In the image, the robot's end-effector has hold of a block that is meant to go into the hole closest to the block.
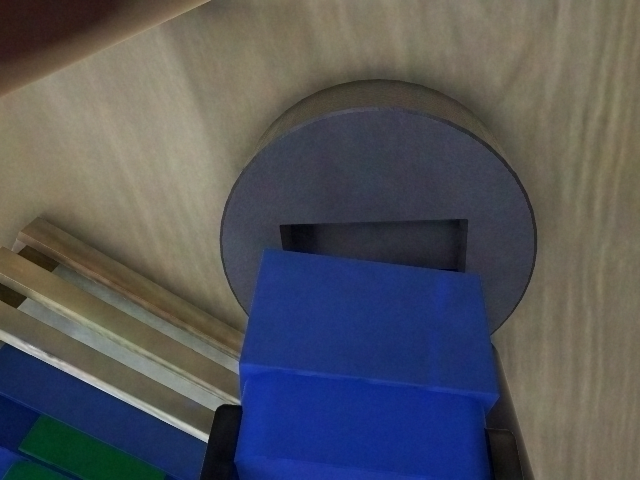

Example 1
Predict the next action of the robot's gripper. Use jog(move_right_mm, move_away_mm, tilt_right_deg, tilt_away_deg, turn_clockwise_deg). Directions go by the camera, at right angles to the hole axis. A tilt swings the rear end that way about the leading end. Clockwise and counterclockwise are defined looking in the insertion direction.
jog(2.7, 5.9, 0, -15, -11)
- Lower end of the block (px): [364, 294]
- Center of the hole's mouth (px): [373, 261]
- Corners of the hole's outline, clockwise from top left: [279, 224], [468, 218], [463, 297], [290, 299]
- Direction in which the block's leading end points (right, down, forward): [0.08, -0.71, 0.70]
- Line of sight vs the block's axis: 51.4°
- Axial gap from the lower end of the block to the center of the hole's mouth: 28 mm
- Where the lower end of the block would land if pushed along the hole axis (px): [366, 247]
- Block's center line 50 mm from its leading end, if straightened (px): [359, 428]
